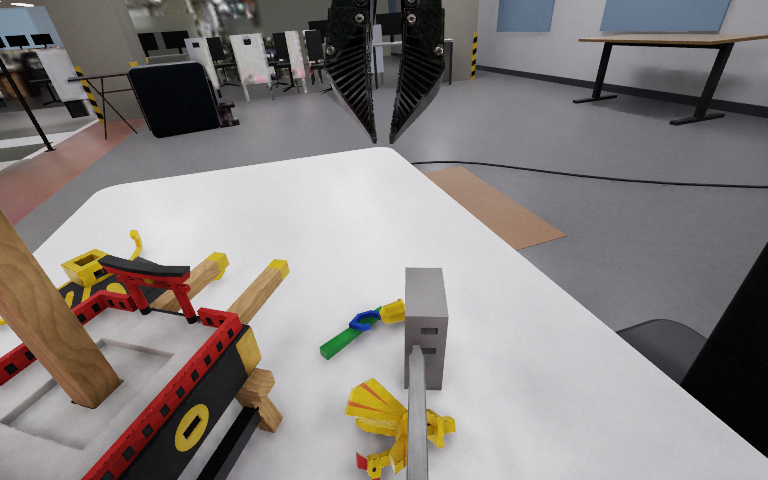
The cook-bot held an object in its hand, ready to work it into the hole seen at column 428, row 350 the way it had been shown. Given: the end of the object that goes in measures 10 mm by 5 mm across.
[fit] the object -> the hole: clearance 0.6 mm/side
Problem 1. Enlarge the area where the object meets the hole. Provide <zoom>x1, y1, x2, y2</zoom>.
<zoom>380, 310, 480, 410</zoom>
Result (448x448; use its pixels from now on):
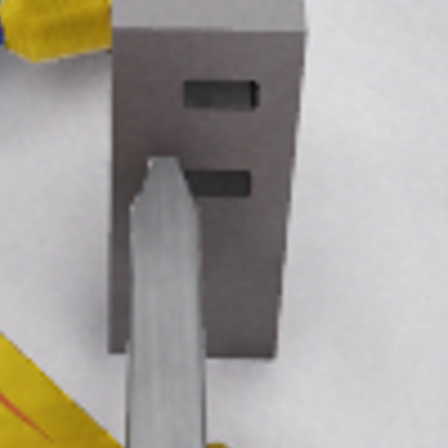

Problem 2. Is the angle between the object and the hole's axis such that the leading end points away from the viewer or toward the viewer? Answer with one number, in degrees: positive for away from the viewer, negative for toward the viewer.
9

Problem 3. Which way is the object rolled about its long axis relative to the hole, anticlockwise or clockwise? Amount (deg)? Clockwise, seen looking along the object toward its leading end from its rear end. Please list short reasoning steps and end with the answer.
Across its leading end, its midline runs from (149, 166) to (180, 166)
Matched to the hole, that would run from (149, 165) to (180, 167)
So it's rolled about 2° anticlockwise
So: Anticlockwise, 2°

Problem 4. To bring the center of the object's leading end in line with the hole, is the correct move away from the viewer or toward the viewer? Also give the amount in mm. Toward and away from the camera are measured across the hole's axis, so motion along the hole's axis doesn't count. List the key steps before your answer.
Leading end at (165, 166), hole at (215, 183)
Gap along the axis ≈ 1.1 mm
Pushed straight in, it lands at (164, 160)
Its miss has a component of 23.4 px toward the viewer
Scale that way ≈ 4.45 px/mm
Offset = 23.4 / 4.45 = 5.3 mm
So: Away, 5.3 mm

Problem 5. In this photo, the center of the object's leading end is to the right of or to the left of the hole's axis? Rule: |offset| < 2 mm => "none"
Left

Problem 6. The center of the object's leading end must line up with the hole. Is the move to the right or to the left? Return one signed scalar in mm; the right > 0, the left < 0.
7.6

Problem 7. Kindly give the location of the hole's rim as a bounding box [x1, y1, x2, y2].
[178, 168, 252, 198]

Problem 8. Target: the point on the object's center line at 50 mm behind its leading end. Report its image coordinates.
(166, 436)

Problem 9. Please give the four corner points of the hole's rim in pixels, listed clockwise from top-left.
(179, 168), (252, 170), (250, 198), (178, 196)

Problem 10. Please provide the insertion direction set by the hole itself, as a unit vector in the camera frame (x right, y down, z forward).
[0.06, -0.52, 0.85]

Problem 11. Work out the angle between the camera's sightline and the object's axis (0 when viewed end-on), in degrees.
40°

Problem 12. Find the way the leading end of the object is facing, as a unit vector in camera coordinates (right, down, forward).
[0.08, -0.38, 0.92]

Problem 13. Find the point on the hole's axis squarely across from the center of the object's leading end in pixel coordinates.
(215, 189)
